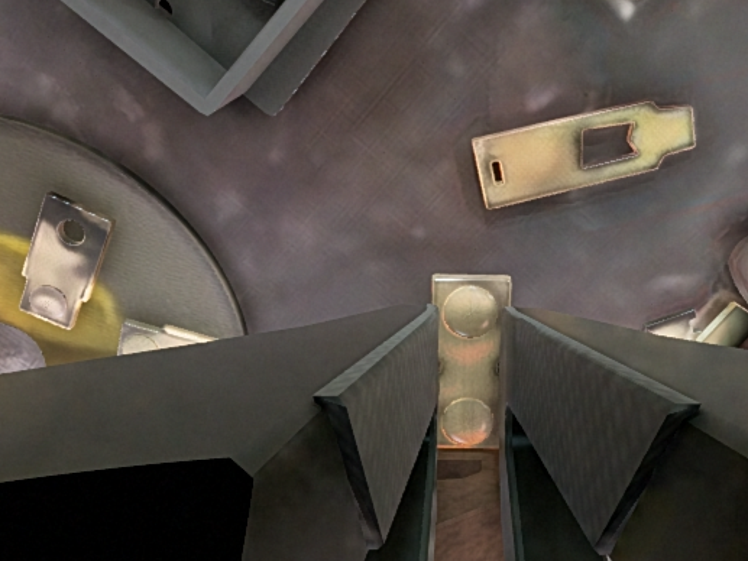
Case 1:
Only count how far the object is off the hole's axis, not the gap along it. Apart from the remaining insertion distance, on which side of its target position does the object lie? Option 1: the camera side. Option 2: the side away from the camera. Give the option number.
2
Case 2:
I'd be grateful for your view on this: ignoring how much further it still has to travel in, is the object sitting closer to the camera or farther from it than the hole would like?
farther
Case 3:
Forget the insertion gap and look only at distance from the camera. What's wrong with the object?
Too far from the camera.
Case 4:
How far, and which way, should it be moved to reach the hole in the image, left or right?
4 mm left
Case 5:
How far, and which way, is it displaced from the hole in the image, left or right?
4 mm right
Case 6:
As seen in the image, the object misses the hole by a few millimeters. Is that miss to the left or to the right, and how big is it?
To the right, 4 mm
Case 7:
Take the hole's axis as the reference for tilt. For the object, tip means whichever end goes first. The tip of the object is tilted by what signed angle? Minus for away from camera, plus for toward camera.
+4°
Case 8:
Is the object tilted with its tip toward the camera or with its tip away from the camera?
It's tilted 4° with its tip toward the camera.
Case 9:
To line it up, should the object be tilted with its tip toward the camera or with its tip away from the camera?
Tilt it 4° with its tip away from the camera.
